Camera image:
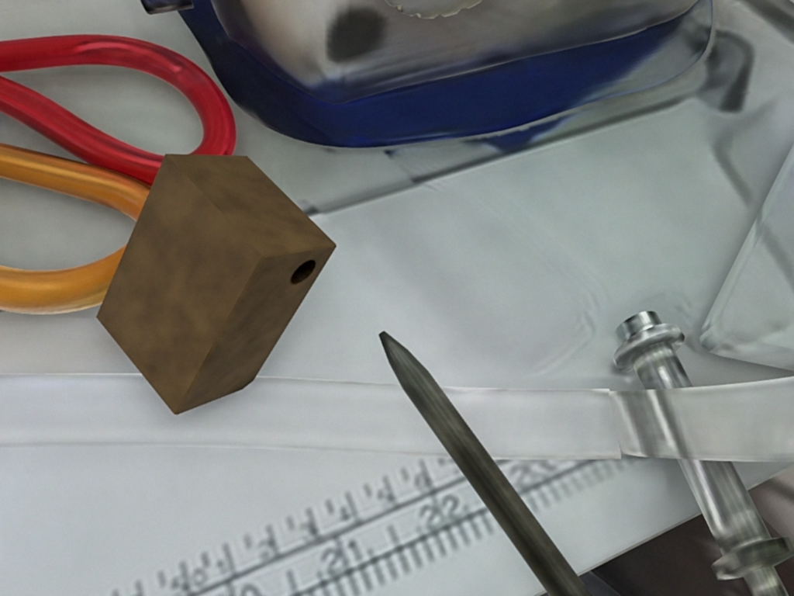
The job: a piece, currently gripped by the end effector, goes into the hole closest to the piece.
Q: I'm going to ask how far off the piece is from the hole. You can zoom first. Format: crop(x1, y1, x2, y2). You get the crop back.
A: crop(160, 160, 490, 490)
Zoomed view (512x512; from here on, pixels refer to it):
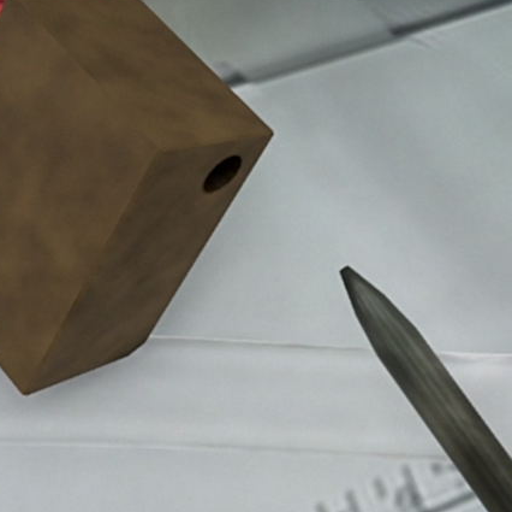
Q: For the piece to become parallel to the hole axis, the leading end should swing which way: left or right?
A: Left
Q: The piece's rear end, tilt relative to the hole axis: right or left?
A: Left
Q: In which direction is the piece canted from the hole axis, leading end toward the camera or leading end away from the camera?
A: Toward
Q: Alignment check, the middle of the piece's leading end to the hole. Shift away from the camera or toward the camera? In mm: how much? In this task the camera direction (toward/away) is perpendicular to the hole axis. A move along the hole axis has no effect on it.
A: Away, 4.9 mm
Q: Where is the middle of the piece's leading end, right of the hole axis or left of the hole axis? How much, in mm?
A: Right, 2.9 mm
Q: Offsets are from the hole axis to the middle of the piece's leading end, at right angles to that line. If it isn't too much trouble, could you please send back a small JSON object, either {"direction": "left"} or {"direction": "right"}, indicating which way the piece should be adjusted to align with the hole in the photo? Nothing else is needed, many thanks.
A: {"direction": "left"}
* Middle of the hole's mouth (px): (222, 174)
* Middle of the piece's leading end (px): (343, 267)
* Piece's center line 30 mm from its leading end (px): (476, 459)
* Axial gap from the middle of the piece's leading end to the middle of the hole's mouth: 24.1 mm
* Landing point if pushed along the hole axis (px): (227, 149)
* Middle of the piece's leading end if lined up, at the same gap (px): (334, 289)
